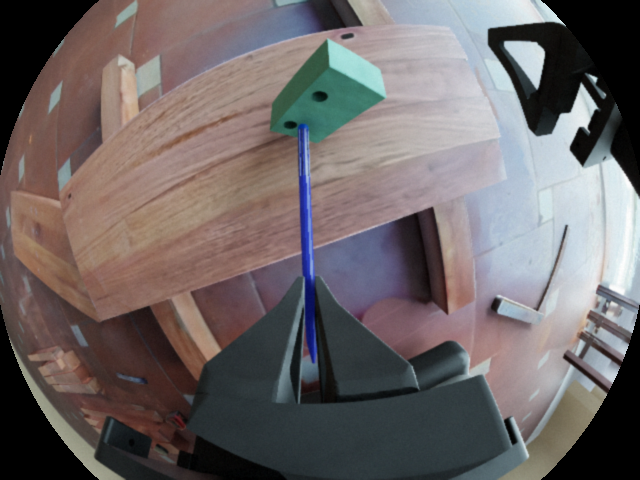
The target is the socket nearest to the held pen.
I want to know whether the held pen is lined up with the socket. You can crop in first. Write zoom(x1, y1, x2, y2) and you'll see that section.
zoom(260, 90, 360, 190)
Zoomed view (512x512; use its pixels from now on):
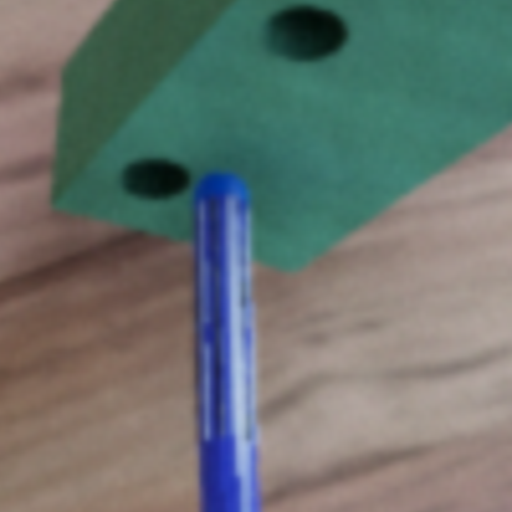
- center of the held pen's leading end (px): (219, 183)
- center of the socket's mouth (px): (154, 179)
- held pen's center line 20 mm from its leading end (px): (223, 317)
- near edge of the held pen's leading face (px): (220, 167)
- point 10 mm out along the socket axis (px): (152, 244)
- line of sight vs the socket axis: 56°
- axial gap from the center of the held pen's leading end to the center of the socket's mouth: 2.6 mm
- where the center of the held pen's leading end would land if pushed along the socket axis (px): (220, 166)
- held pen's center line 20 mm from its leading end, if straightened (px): (219, 320)
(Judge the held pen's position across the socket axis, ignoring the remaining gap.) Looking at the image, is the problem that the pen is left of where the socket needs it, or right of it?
It's right of it.
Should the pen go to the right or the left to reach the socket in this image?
The left
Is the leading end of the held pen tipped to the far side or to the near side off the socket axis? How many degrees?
2° to the far side
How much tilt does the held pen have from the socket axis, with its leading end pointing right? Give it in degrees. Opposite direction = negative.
-1
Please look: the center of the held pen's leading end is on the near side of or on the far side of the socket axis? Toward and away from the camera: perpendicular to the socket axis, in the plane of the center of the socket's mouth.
near side
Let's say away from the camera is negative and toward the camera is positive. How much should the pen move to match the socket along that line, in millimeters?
-3.1 mm
